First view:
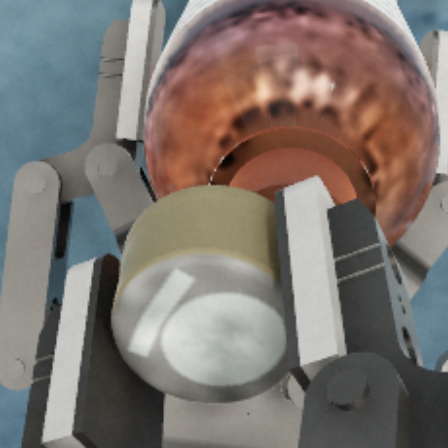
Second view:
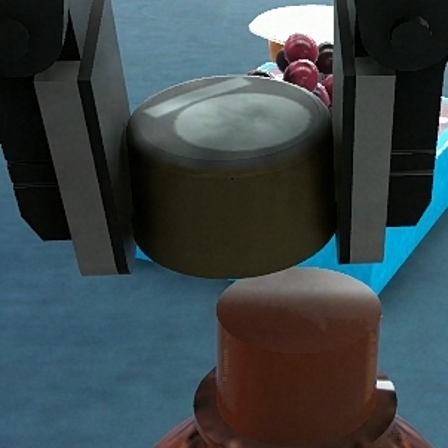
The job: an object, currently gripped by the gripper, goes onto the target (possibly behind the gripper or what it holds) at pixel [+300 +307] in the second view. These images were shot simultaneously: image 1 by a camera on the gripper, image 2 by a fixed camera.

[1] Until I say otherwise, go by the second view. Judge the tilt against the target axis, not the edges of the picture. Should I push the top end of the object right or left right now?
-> Right
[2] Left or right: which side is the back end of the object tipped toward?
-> Left
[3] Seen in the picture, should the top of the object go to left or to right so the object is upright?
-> right
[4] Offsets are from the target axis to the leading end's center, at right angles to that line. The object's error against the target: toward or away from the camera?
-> Away
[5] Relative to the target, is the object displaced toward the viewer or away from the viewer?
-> Away from the viewer
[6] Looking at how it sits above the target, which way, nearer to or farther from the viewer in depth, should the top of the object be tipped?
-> Away from the viewer
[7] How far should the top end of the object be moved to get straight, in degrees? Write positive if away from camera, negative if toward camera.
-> +6.0°
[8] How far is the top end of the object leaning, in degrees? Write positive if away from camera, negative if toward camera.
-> -6.0°
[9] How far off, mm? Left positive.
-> 9.6 mm
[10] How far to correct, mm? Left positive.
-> -9.6 mm
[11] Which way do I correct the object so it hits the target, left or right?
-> right
